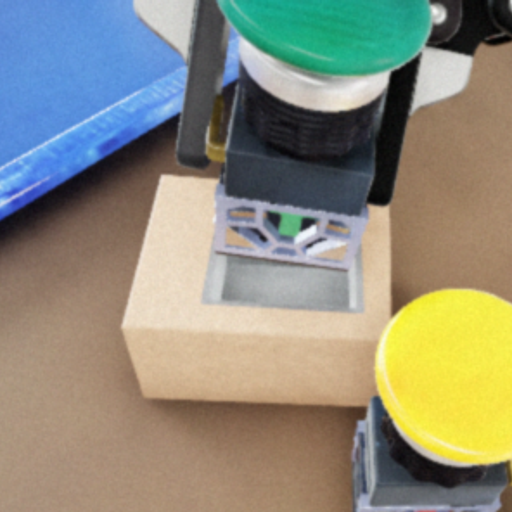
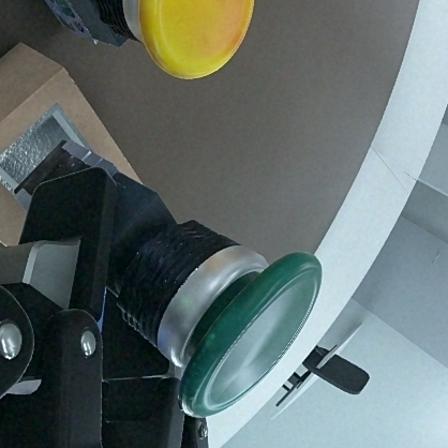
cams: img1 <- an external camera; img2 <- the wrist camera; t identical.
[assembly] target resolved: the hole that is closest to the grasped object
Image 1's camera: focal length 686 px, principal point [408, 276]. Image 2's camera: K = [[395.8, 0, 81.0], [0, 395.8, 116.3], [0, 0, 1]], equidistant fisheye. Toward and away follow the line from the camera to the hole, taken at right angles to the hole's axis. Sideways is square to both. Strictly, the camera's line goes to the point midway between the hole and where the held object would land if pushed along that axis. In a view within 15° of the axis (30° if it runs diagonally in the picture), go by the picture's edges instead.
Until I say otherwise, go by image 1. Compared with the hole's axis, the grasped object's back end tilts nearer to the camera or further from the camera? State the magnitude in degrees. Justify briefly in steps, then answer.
If it were straight, the grasped object would be seen about 41° from end-on
It's seen about 35° from end-on
Its back end leans 41 - 35 = 6° nearer to the camera, so its leading end points further from the camera
=> 6° nearer
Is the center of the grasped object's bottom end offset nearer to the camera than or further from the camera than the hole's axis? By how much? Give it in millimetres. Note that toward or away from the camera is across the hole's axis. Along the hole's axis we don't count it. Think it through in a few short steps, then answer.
Image 1: leading end at [286, 230], hole at [287, 264]
Image 2: leading end at [67, 198], hole at [55, 174]
Let g be the gap along the axis, d the offset away from image 1's camera, and s the offset to the right in image 1
s ≈ -0.6 mm
In image 1 it looks 9.3 mm out along the axis: 0.62 g + 0.79 d = 9.3
In image 2 it looks -2.3 mm across the axis (right is positive): -1.0 d - 0.05 s = -2.3
Solving: g = 12.0 mm, d = 2.3 mm
=> 2.3 mm further
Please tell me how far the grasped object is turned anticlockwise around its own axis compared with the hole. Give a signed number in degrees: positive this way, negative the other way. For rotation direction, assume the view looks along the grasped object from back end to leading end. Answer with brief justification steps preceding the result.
Across its leading end, its midline runs from [220, 220] to [350, 239]
Matched to the hole, that would run from [220, 220] to [350, 238]
So it's rolled about 1° clockwise
=> -1
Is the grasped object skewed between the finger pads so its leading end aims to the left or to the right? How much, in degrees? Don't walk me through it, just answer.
1° right
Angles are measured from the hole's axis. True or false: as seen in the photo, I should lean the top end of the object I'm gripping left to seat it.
True
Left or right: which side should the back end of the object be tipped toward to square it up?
Left
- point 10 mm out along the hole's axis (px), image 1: [288, 241]
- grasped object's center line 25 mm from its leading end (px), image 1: [298, 170]
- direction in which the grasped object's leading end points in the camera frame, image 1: [-0.26, 0.51, 0.82]
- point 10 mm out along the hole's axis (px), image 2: [69, 188]
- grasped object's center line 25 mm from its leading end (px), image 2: [111, 233]
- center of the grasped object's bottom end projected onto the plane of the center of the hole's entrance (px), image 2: [51, 179]
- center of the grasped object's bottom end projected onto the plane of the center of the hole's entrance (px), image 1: [286, 257]
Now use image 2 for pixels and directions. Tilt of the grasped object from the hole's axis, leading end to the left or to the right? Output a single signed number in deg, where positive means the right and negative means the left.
-5
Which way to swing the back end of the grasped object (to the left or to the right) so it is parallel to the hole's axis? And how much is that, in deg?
5° left
